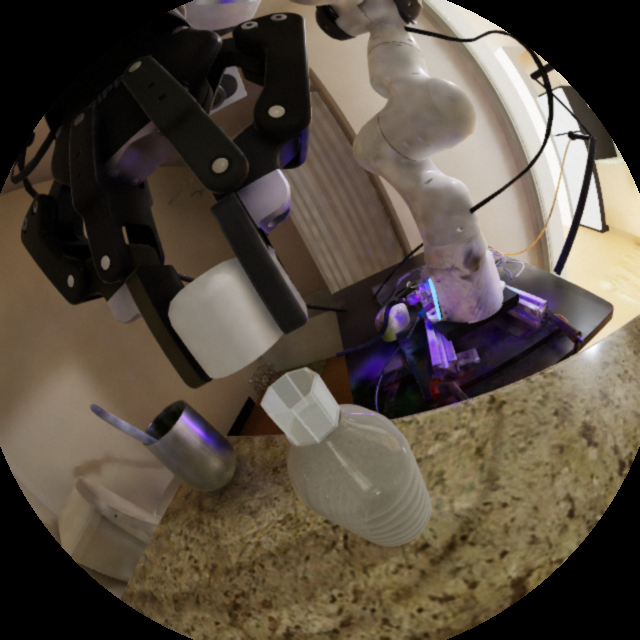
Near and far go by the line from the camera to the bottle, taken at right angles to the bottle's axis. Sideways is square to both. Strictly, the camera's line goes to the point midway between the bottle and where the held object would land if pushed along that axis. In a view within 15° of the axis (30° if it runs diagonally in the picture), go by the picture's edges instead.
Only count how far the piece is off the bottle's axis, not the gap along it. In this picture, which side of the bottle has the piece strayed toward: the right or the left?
It has strayed toward the left.
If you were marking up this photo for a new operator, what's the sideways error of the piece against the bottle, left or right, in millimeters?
Left, 2.3 mm
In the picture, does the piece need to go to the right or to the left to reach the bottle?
It needs to go to the right.
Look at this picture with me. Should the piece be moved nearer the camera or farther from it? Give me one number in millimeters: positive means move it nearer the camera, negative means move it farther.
-4.1 mm
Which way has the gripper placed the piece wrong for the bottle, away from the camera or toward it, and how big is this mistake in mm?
Toward the camera, 4.1 mm.
